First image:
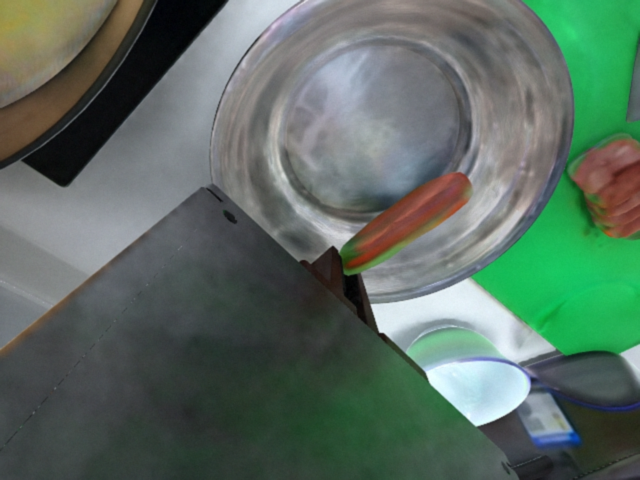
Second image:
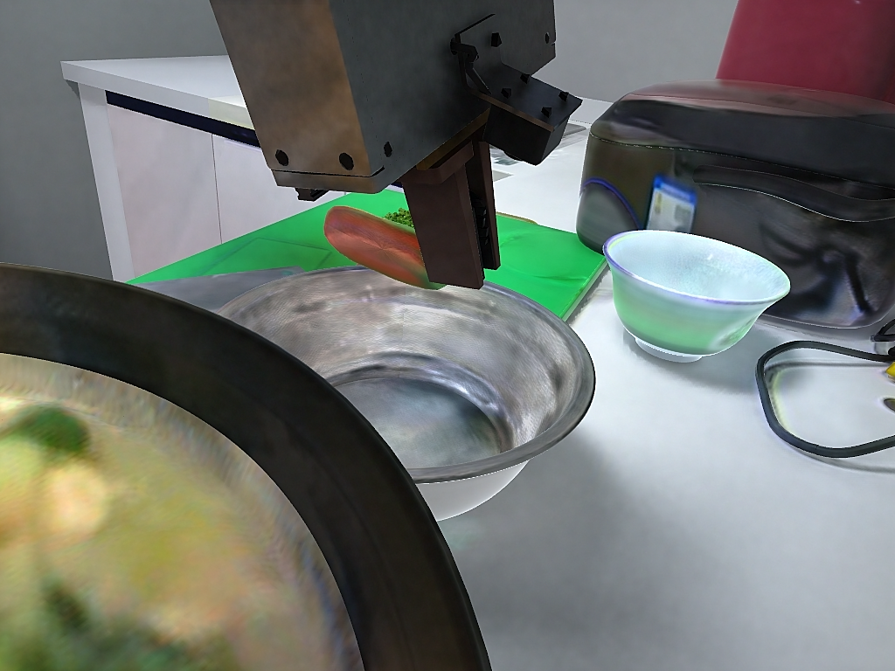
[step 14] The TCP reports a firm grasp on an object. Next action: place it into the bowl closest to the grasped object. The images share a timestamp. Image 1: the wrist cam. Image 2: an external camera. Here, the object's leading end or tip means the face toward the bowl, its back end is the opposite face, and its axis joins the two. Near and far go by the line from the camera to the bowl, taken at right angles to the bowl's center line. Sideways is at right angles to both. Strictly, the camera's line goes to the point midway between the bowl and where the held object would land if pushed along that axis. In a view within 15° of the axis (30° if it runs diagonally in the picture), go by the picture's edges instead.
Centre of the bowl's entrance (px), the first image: (388, 181)
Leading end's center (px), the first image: (389, 209)
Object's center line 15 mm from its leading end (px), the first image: (394, 229)
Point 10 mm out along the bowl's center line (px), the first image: (391, 189)
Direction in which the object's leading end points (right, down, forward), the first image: [-0.01, -0.69, 0.72]
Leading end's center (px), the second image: (383, 274)
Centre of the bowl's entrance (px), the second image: (396, 345)
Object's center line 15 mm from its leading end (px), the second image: (388, 246)
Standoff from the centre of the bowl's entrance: 47.7 mm
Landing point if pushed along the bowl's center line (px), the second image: (380, 355)
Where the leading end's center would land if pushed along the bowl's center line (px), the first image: (374, 165)

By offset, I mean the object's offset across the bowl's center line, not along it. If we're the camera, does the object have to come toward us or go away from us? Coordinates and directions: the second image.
away from us

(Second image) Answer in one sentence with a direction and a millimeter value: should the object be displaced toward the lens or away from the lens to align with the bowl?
It should be displaced 12.0 mm away from the lens.

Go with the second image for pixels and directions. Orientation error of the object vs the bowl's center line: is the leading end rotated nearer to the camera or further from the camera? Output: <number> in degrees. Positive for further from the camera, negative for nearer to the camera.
1

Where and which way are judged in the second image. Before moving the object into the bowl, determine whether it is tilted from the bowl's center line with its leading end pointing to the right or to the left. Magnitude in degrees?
6° left

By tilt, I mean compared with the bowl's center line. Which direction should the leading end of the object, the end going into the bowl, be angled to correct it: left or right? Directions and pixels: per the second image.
right
